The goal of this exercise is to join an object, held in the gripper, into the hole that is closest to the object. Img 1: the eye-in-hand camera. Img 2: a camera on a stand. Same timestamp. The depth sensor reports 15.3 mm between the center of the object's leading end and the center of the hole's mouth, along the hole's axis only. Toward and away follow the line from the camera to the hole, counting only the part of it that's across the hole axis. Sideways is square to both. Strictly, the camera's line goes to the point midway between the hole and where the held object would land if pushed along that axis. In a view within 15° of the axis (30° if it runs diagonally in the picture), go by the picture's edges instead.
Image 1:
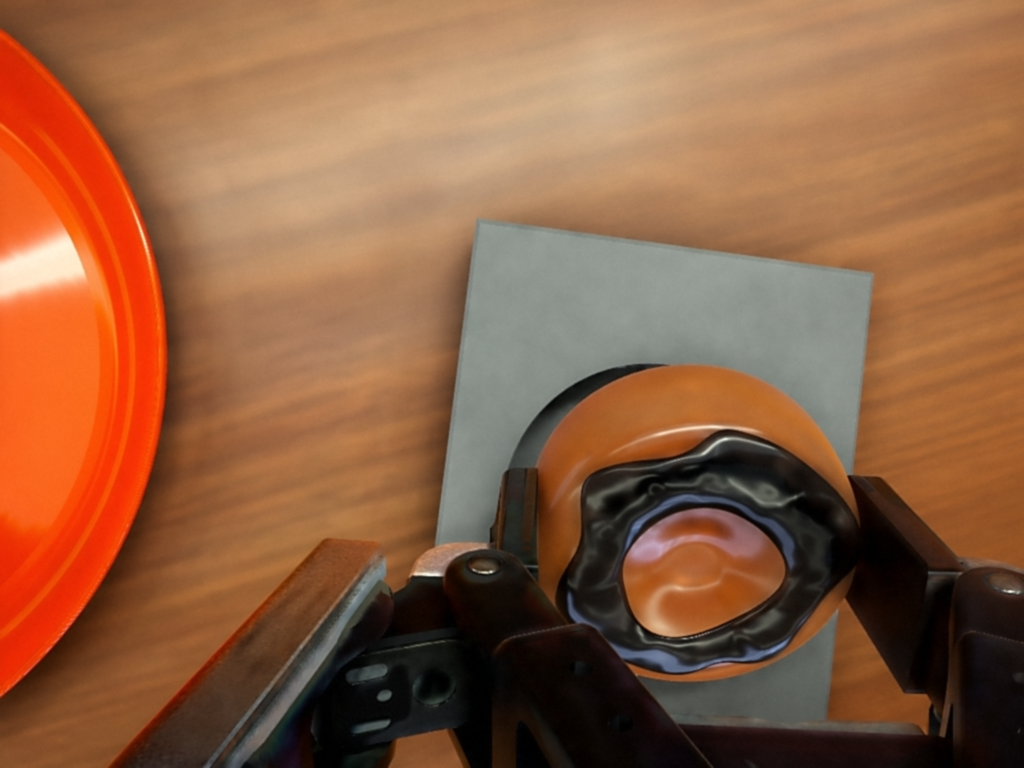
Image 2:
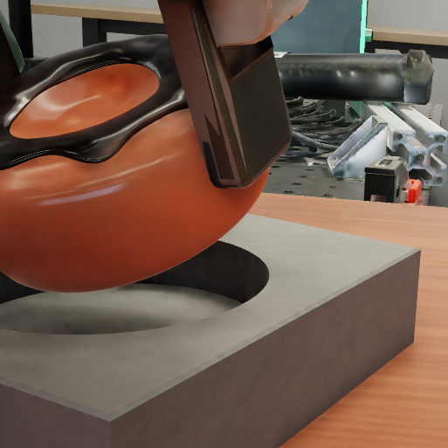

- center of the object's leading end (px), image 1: x=678, y=491
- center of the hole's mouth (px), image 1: x=650, y=512
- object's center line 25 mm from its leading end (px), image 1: x=697, y=571
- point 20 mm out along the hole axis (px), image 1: x=673, y=523
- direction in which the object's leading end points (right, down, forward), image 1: [0.04, -0.44, 0.90]
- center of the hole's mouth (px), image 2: x=111, y=273
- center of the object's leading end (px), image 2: x=138, y=198
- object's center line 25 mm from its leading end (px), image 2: x=87, y=99
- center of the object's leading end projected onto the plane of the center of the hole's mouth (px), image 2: x=138, y=267
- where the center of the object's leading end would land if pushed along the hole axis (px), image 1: x=660, y=485
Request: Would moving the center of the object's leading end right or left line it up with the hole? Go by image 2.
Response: left
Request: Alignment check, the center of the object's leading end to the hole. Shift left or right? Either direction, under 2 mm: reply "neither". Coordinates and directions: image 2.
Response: left
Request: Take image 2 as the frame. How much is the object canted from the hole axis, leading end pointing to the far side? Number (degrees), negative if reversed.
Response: 20
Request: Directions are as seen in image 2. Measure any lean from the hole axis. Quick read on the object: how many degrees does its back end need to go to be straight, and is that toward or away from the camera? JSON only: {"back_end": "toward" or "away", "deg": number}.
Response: {"back_end": "away", "deg": 20}
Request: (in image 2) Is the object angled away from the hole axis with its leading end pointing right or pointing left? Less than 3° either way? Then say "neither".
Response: right
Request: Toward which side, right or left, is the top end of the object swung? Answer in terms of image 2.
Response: left
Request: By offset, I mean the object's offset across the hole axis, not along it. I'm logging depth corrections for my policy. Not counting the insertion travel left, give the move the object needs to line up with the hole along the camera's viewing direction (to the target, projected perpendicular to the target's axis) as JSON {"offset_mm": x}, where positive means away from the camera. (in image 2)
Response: {"offset_mm": -3.2}
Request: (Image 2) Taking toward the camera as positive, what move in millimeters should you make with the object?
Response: 3.2 mm
